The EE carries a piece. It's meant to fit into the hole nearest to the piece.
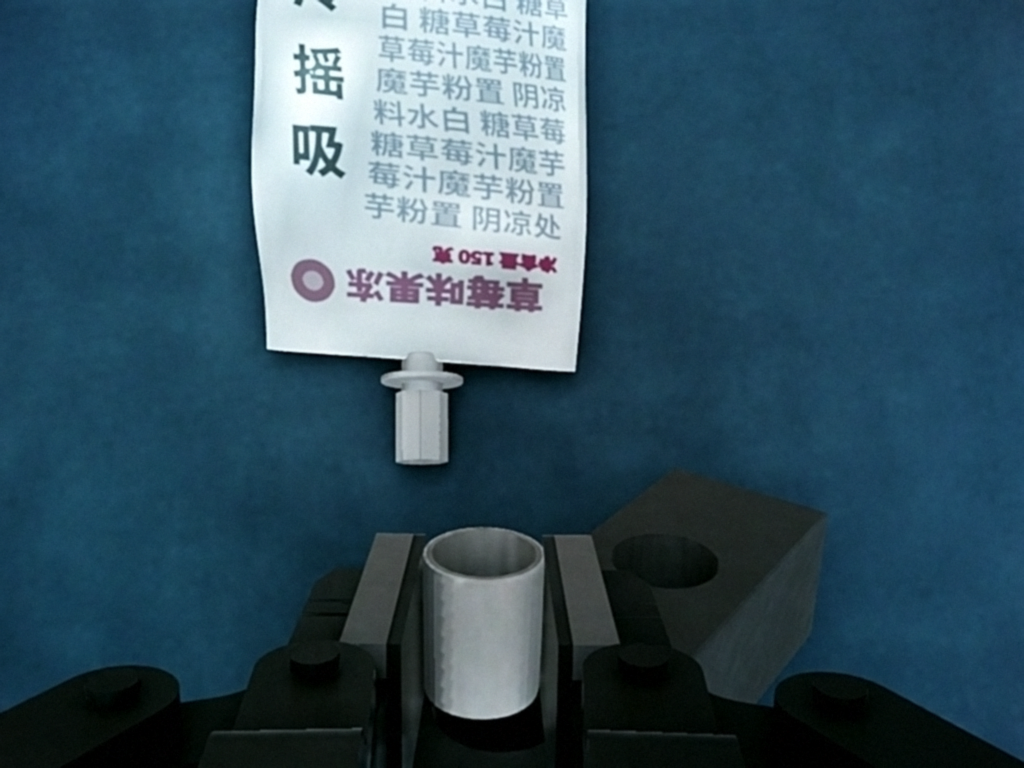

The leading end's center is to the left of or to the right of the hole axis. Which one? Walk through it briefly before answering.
Leading end at x=481, y=687, hole at x=499, y=707
Gap along the axis ≈ 9.6 mm
Pushed straight in, it lands at x=480, y=744
Its miss has a component of 18.1 px to the left
Scale that way ≈ 6.97 px/mm
Offset = 18.1 / 6.97 = 2.6 mm
Answer: Left

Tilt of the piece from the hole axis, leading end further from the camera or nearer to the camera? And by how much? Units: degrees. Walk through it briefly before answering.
If it were straight, the piece would be seen about 54° from end-on
It's seen about 57° from end-on
Its tail end leans 57 - 54 = 3° further from the camera, so its leading end points nearer to the camera
Answer: Nearer, 3 degrees

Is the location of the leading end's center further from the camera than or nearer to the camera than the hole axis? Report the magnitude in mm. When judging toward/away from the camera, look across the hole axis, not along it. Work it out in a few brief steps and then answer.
Leading end at x=481, y=687, hole at x=499, y=707
Gap along the axis ≈ 9.6 mm
Pushed straight in, it lands at x=480, y=744
Its miss has a component of 37.7 px nearer to the camera
Scale that way ≈ 4.49 px/mm
Offset = 37.7 / 4.49 = 8.4 mm
Answer: Nearer, 8.4 mm

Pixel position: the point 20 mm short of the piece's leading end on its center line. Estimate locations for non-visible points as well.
x=484, y=555

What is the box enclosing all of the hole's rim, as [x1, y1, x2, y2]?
[432, 667, 565, 751]

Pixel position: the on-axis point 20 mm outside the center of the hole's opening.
x=502, y=589

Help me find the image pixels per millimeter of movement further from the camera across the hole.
4.3

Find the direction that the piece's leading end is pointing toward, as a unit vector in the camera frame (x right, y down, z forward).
[-0.03, 0.95, 0.30]

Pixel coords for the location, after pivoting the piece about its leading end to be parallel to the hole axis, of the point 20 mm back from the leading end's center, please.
x=484, y=560
